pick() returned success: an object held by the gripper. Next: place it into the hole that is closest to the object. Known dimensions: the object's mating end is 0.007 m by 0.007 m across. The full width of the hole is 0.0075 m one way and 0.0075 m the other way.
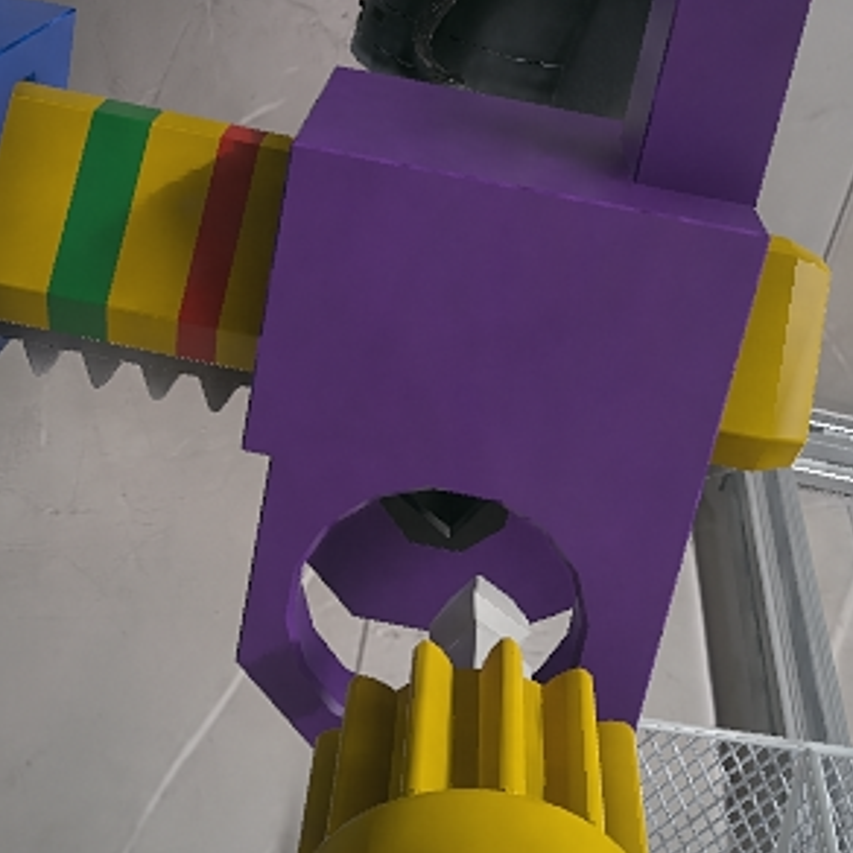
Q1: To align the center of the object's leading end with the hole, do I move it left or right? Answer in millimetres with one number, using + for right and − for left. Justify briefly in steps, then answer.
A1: Leading end at (479, 599), hole at (447, 491)
Gap along the axis ≈ 30.0 mm
Pushed straight in, it lands at (484, 461)
Its miss has a component of 35.5 px right
Scale that way ≈ 8.62 px/mm
Offset = 35.5 / 8.62 = 4.1 mm
Answer: -4.1
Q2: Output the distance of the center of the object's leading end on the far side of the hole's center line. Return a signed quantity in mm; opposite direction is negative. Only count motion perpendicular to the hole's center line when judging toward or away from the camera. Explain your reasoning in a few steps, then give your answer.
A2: Leading end at (479, 599), hole at (447, 491)
Gap along the axis ≈ 30.0 mm
Pushed straight in, it lands at (484, 461)
Its miss has a component of 31.9 px towards the camera
Scale that way ≈ 7.79 px/mm
Offset = 31.9 / 7.79 = 4.1 mm
Answer: -4.1
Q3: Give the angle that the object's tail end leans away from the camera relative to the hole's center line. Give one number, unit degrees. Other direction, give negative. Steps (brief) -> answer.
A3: If it were straight, the object would be seen about 31° from end-on
It's seen about 37° from end-on
Its tail end leans 37 - 31 = 6° away from the camera, so its leading end points towards the camera
Answer: +6
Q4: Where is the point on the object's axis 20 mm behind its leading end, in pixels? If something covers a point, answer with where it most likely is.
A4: (476, 744)
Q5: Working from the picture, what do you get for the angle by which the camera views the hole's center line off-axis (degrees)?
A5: 27
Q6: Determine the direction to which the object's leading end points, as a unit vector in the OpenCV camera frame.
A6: [0.05, -0.39, 0.92]
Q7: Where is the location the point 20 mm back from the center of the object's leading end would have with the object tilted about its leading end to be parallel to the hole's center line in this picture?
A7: (475, 726)
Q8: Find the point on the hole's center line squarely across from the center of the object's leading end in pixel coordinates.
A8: (435, 633)
